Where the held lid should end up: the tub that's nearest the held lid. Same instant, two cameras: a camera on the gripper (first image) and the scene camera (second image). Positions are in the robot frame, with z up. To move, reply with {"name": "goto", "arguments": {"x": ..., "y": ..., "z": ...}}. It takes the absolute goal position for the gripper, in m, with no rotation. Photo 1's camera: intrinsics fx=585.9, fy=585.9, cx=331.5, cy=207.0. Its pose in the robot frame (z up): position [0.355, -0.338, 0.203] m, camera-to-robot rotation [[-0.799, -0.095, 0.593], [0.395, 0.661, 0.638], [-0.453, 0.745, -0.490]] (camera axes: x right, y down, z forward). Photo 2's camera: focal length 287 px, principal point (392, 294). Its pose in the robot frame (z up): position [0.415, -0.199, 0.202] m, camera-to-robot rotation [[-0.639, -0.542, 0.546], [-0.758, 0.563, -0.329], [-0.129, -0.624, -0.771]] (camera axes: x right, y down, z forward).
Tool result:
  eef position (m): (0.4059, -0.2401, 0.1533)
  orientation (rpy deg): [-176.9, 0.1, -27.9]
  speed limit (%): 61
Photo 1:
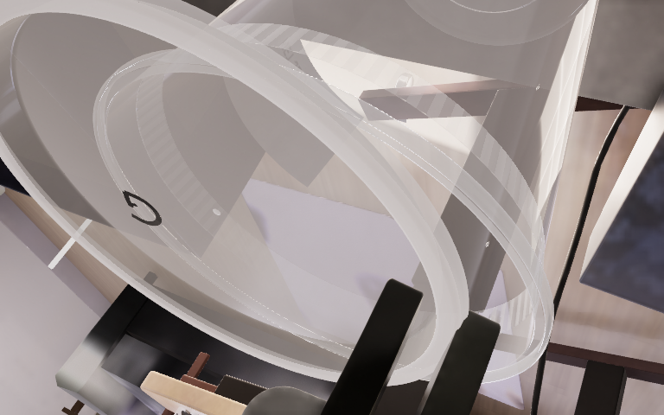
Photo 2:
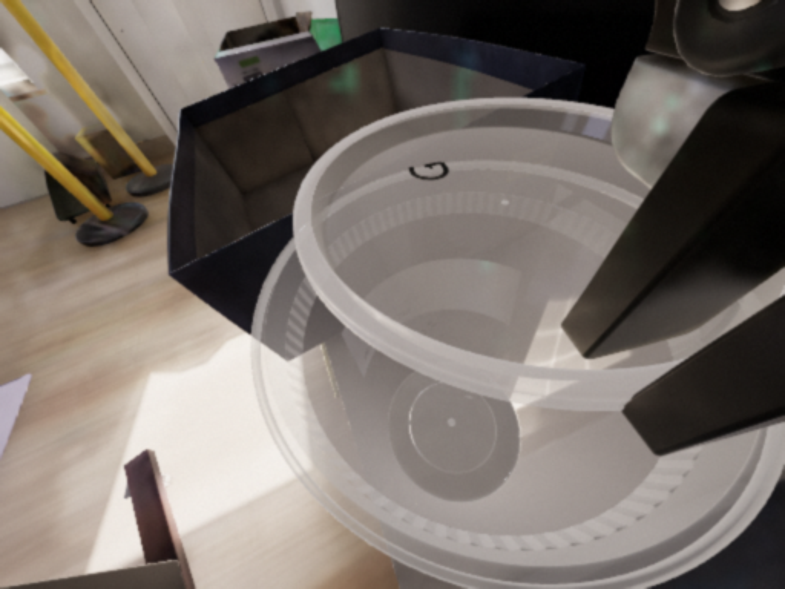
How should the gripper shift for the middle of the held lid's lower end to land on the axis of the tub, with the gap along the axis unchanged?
{"name": "goto", "arguments": {"x": 0.3981, "y": -0.2176, "z": 0.1533}}
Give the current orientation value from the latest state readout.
[-176.9, 0.1, -27.9]
